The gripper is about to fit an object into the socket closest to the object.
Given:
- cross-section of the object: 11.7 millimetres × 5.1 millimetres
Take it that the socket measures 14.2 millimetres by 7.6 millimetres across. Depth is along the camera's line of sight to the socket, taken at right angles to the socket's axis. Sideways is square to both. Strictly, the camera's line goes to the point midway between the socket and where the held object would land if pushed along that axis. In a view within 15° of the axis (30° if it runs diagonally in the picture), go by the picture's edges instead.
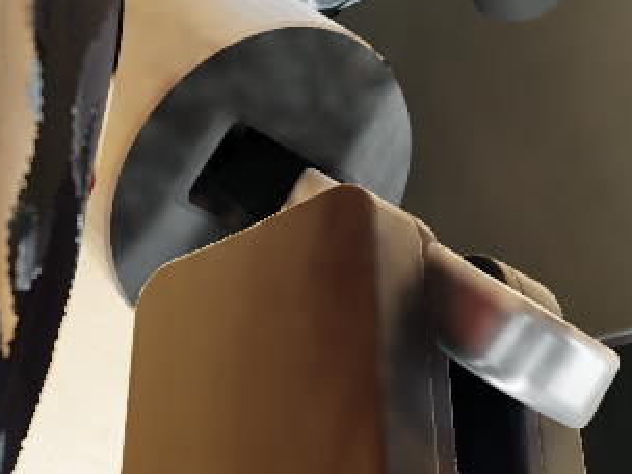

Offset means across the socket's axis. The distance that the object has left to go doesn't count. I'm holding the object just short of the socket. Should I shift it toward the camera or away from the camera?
I should shift it away from the camera.
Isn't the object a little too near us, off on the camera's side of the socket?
Yes
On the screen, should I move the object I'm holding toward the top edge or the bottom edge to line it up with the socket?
bottom
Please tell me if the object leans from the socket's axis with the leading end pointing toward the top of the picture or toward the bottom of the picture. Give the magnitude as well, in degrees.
Down, 5 deg
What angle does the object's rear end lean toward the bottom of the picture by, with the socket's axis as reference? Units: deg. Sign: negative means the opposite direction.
-5
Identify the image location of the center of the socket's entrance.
(269, 190)
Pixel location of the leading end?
(322, 214)
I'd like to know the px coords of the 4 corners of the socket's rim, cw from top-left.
(235, 117), (349, 182), (300, 258), (183, 199)
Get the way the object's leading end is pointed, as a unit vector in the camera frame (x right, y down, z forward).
[-0.50, -0.19, 0.85]
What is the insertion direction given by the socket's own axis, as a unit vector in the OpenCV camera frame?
[-0.47, -0.27, 0.84]
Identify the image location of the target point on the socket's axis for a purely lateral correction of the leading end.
(340, 253)
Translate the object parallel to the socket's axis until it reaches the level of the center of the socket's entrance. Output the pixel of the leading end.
(251, 153)
